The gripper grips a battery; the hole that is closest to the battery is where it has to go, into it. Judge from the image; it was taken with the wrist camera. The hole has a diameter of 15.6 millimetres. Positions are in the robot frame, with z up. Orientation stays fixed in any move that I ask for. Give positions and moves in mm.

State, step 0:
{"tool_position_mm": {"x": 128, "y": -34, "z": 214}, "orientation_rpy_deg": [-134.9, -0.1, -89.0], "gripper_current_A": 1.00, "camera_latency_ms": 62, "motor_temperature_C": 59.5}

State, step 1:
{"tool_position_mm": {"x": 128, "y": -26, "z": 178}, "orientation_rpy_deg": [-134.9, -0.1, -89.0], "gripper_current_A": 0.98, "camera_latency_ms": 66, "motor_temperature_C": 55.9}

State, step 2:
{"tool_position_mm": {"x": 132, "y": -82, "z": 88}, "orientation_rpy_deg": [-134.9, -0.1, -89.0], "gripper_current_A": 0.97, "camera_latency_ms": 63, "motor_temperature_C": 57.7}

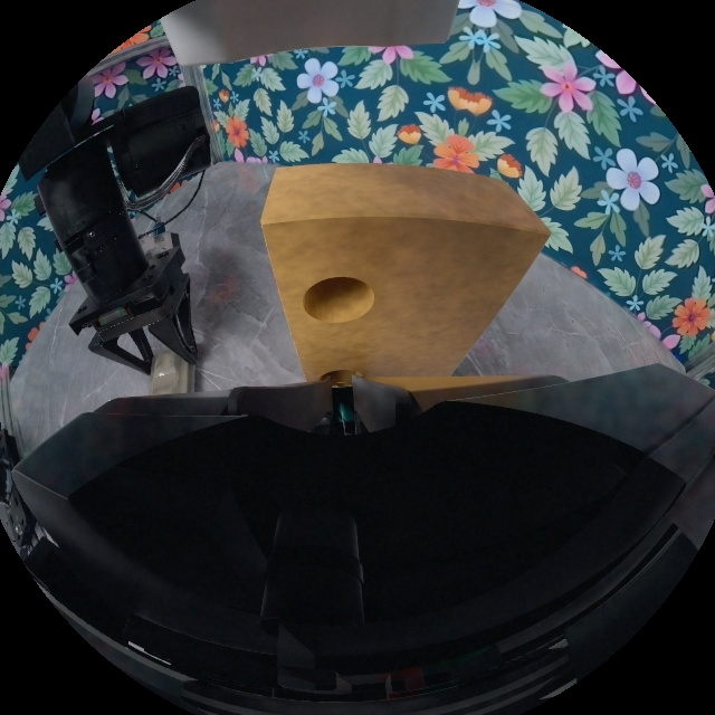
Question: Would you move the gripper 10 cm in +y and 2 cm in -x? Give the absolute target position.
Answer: {"x": 112, "y": 18, "z": 88}
